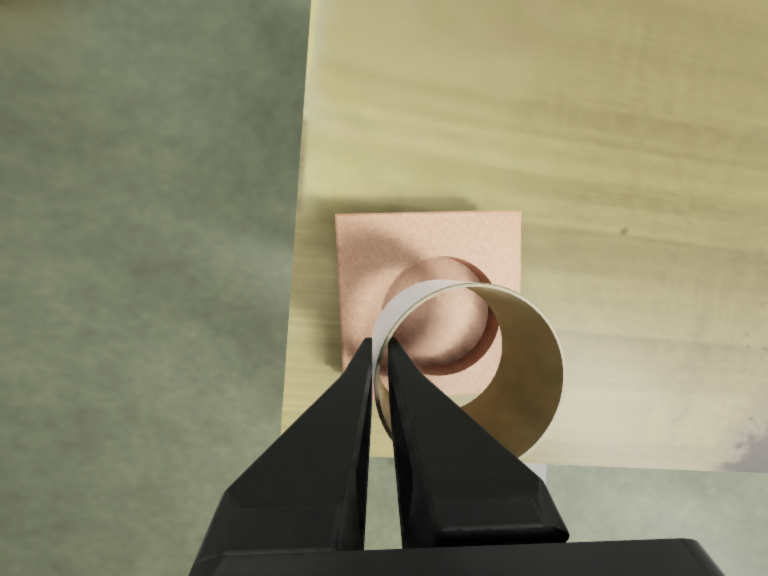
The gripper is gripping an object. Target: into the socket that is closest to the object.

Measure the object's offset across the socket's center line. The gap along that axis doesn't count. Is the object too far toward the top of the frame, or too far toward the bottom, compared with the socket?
Too far toward the bottom
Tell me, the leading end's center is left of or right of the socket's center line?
Left
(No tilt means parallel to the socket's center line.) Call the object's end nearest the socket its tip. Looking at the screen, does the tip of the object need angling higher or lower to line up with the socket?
Higher
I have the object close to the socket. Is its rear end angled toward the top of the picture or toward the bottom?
Top
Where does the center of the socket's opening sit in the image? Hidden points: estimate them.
[441, 317]
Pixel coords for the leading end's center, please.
[438, 347]
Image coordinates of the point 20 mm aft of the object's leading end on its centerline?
[450, 359]
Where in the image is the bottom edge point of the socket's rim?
[440, 375]
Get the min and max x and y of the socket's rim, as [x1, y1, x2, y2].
[381, 256, 499, 375]
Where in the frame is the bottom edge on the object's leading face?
[438, 414]
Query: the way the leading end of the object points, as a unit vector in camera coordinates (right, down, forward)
[-0.08, -0.06, 1.00]
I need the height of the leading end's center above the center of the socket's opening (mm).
23.2
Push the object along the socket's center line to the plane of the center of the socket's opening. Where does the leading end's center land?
[429, 337]
